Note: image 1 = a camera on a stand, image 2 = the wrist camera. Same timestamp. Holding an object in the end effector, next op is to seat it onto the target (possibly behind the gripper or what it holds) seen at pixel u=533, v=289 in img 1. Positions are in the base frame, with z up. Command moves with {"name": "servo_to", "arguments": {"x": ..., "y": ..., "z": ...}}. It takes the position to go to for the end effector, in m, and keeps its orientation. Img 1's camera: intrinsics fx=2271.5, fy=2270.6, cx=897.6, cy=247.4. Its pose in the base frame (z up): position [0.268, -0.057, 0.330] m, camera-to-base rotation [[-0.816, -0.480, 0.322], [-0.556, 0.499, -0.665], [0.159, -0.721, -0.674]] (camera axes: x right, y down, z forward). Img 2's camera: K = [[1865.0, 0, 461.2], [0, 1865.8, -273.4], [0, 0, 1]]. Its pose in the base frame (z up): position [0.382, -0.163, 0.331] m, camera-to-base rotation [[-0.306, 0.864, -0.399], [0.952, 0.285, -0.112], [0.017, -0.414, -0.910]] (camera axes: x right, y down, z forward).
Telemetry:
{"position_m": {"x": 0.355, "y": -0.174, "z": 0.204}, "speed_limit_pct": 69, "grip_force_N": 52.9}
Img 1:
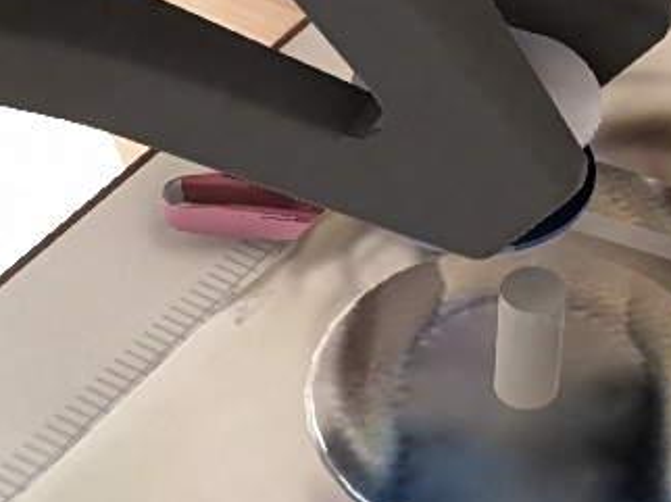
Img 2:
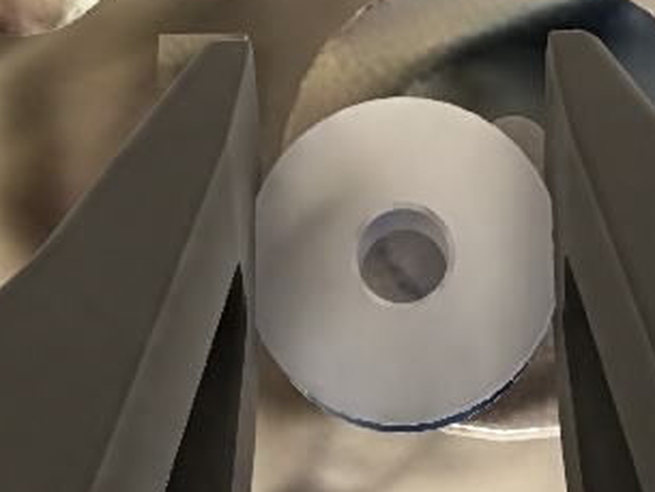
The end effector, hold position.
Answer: {"name": "servo_to", "arguments": {"x": 0.355, "y": -0.174, "z": 0.204}}
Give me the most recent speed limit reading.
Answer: 69%
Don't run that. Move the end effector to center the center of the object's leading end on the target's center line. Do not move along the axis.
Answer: {"name": "servo_to", "arguments": {"x": 0.344, "y": -0.169, "z": 0.204}}
